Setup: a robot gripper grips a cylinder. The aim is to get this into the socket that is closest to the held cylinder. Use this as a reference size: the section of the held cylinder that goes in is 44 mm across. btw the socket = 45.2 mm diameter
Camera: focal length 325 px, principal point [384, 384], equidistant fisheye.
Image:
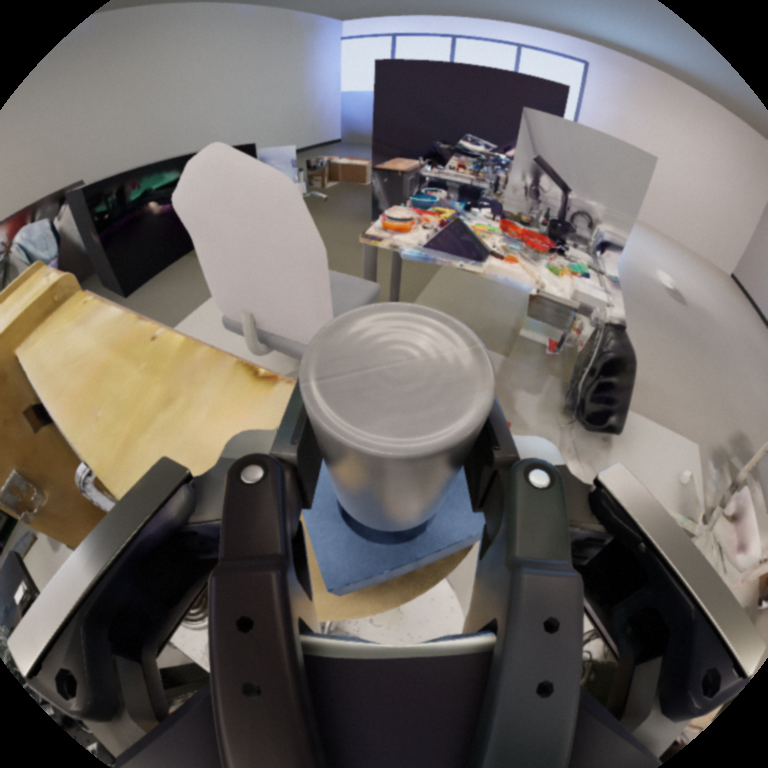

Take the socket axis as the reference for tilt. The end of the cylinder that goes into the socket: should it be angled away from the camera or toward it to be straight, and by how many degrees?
Toward the camera, 2°
